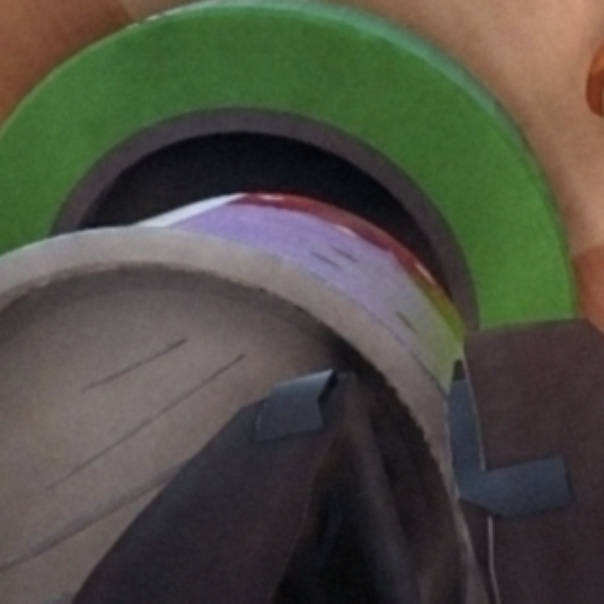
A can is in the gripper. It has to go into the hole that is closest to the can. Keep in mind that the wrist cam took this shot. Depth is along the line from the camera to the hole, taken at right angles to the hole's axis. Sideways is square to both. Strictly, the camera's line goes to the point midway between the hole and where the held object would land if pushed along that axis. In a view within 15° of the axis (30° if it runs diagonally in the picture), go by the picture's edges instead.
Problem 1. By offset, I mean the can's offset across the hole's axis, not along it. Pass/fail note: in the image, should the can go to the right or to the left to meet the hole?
To the left
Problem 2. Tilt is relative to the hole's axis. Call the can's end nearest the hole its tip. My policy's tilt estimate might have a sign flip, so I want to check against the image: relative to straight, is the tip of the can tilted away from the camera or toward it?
The tip is tilted away from the camera.
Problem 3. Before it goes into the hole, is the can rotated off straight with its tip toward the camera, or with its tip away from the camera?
It's rotated with its tip away from the camera.
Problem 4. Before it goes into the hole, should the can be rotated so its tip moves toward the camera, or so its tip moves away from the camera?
It should be rotated so its tip moves toward the camera.
